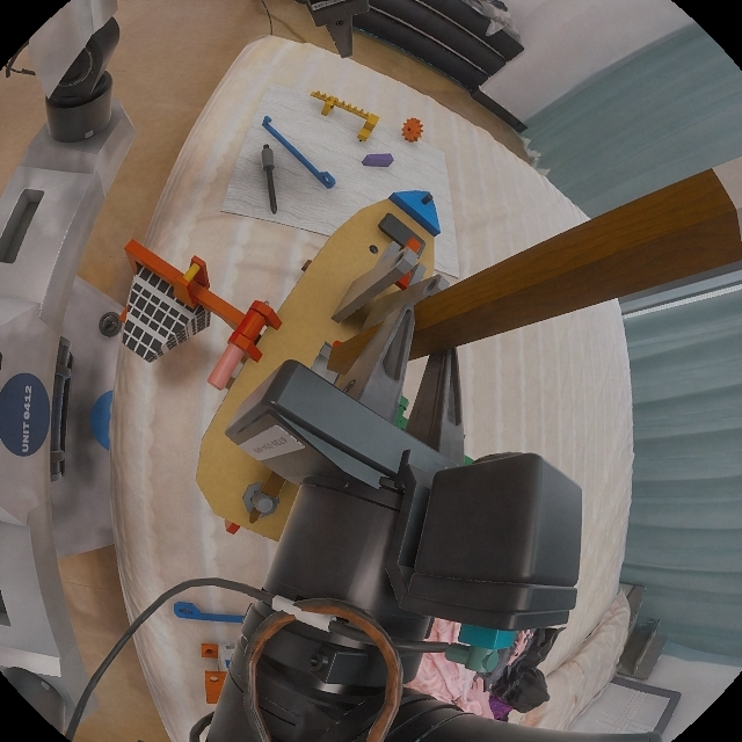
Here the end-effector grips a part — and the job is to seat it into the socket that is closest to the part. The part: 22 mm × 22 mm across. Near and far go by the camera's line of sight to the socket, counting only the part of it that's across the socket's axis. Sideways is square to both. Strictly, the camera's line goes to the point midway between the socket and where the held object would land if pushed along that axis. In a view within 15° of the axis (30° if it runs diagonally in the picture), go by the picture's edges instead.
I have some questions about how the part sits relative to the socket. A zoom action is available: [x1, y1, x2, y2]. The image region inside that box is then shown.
[260, 310, 380, 430]
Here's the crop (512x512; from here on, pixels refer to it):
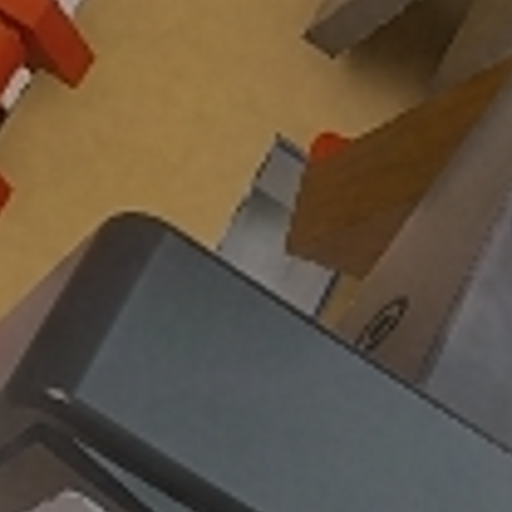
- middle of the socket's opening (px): (294,236)
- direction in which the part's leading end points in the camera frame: [-0.50, 0.16, 0.85]
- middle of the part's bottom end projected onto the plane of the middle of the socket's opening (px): (292,239)
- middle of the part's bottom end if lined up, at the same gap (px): (351,211)
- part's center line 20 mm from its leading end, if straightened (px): (400,191)
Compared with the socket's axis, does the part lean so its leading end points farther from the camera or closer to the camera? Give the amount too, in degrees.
closer, 1°
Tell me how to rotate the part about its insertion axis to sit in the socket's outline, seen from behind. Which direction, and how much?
Clockwise, 14 degrees
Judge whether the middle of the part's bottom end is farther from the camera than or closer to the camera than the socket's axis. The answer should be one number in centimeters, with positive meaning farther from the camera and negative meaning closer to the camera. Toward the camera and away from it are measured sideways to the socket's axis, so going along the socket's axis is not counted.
-0.05
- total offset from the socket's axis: 0.06 cm
